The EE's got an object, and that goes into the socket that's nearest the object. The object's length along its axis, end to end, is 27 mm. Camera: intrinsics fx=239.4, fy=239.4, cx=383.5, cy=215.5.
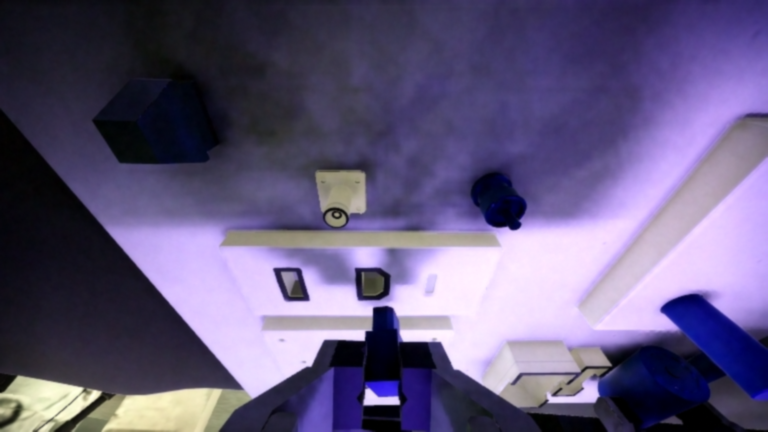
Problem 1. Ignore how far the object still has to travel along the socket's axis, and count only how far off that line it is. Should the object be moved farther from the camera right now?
No
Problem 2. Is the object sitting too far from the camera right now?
Yes
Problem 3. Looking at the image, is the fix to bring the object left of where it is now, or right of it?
The fix is to bring it left.
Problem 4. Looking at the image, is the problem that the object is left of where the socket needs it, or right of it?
It's right of it.
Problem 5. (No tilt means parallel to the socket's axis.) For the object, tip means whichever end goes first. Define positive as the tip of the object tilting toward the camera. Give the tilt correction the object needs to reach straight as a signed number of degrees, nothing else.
-6
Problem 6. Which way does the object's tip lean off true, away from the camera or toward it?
Toward
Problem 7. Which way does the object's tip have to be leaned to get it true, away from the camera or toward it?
Away
